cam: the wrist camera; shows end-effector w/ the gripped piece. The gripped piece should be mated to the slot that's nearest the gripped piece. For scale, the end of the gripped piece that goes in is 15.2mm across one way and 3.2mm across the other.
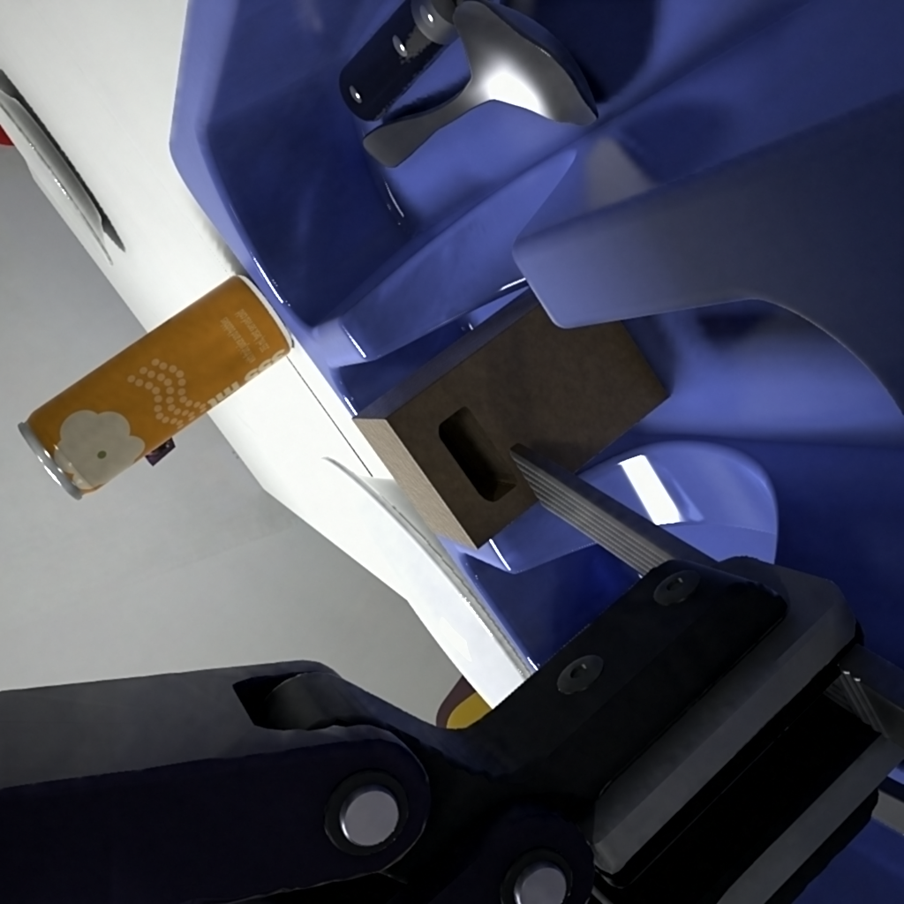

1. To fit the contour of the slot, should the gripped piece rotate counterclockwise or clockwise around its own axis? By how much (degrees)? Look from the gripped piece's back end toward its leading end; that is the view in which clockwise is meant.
Counterclockwise, 1°
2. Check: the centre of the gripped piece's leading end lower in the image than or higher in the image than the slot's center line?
Lower
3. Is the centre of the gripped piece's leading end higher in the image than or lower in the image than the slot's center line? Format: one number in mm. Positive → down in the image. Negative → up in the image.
+2
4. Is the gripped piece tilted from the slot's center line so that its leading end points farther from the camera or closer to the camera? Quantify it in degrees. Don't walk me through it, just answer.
Farther, 1°
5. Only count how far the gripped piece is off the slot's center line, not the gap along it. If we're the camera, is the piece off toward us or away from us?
away from us
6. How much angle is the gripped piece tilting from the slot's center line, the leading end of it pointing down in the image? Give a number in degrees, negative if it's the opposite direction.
-8
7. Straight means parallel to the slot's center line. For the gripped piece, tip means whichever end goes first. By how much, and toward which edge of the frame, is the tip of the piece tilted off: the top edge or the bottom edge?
8° toward the top edge
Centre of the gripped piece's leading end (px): (529, 474)
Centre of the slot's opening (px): (477, 456)
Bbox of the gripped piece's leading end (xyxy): [505, 440, 553, 508]
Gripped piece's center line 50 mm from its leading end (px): (628, 537)
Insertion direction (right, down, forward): [-0.28, -0.03, 0.96]
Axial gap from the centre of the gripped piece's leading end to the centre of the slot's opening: 10 mm
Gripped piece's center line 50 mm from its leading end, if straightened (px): (642, 492)
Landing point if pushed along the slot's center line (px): (513, 472)
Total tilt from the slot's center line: 8°
